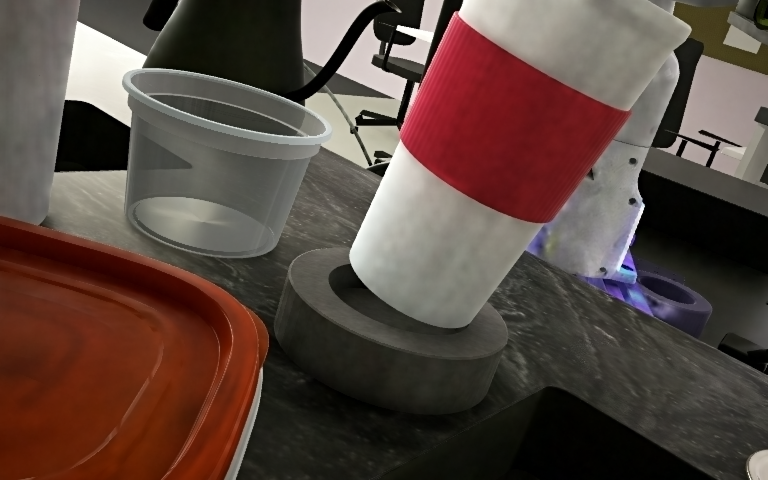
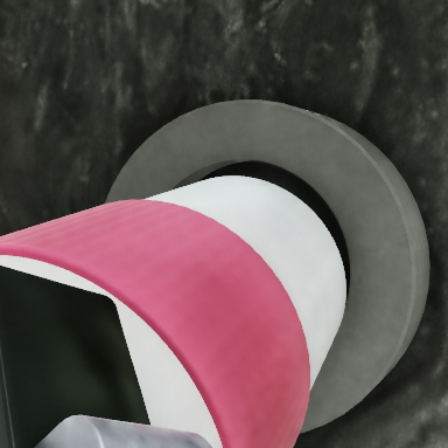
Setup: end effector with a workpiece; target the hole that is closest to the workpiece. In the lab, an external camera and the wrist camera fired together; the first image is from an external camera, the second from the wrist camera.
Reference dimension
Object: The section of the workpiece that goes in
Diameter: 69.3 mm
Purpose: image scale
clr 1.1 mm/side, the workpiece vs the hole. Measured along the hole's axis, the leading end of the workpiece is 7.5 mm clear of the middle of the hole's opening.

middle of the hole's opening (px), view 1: (399, 296)
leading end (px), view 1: (411, 283)
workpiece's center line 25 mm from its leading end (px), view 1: (436, 242)
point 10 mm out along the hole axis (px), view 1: (406, 278)
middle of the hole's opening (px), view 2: (240, 269)
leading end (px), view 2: (240, 280)
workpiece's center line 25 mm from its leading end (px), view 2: (211, 305)
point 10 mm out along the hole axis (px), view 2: (229, 272)
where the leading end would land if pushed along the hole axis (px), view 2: (248, 277)
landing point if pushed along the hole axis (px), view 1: (406, 297)

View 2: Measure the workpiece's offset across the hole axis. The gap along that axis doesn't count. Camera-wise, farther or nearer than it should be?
Nearer

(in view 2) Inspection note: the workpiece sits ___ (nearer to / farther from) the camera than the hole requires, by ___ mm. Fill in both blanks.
Nearer to, 1.9 mm

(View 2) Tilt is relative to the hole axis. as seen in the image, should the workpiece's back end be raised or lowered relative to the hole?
it should be raised.

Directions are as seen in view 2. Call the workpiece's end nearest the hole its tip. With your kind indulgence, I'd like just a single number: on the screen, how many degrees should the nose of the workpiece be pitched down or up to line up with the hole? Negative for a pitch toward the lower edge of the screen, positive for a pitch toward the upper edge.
-11°

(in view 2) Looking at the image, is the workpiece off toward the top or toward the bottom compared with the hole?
It's off toward the bottom of the image.

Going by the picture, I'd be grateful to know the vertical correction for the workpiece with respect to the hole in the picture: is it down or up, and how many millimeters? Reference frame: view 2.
Up, 3.3 mm

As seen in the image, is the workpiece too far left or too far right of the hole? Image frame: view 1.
Too far right

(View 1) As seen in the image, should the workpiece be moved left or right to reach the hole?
Left
